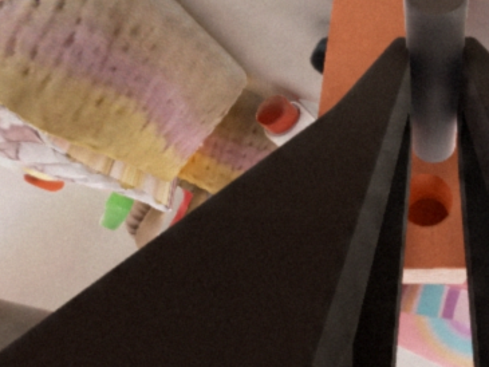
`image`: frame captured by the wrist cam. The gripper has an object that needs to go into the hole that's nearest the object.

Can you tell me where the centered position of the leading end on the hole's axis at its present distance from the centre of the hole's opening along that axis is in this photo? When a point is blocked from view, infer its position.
(424,172)
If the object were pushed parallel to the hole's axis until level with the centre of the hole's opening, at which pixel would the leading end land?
(433,178)
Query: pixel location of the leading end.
(433,147)
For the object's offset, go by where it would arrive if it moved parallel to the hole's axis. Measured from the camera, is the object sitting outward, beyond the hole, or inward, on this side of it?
Outward
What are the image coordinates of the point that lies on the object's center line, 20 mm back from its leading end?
(434,94)
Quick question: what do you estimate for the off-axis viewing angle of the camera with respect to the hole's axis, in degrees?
15.0
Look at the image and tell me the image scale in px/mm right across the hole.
3.5
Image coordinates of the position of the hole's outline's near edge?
(426,226)
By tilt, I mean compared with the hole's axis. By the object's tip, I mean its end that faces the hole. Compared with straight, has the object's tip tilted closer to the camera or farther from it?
Closer to the camera.
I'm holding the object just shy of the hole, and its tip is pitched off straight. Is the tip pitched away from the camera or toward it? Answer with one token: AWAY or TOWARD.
TOWARD
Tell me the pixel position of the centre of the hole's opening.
(425,199)
